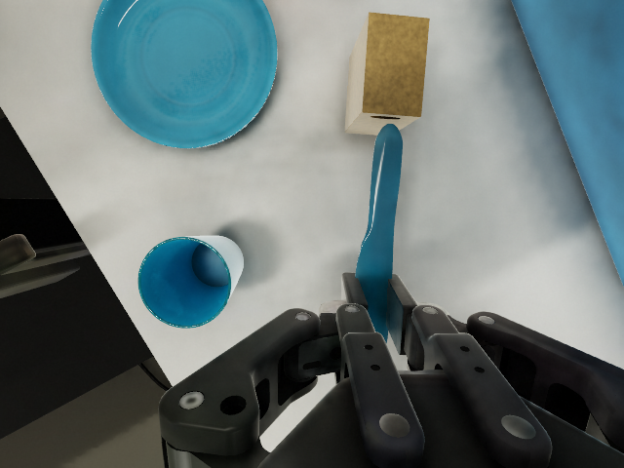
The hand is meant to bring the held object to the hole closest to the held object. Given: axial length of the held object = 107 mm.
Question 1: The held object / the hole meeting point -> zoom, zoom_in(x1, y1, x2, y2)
zoom_in(330, 80, 470, 220)
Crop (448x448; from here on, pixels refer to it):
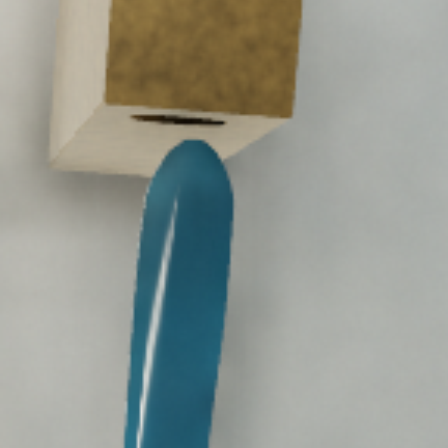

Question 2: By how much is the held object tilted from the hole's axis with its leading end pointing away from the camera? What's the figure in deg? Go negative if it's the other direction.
0

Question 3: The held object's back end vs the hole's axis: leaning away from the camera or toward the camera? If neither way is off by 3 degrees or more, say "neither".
neither

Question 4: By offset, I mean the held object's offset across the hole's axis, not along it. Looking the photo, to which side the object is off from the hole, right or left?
Right

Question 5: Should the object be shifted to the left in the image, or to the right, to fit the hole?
It should be shifted to the left.

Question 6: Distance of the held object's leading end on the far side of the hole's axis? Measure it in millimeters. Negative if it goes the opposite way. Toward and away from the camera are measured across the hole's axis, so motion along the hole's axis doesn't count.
-1.8
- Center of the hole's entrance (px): (178,120)
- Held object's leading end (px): (194,141)
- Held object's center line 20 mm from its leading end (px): (182,285)
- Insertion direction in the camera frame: [0.06, -0.99, -0.09]
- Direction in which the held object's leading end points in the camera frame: [0.07, -0.99, -0.09]
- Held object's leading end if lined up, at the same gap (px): (176,143)
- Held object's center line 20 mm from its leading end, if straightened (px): (183,285)
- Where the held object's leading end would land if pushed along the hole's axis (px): (196,117)
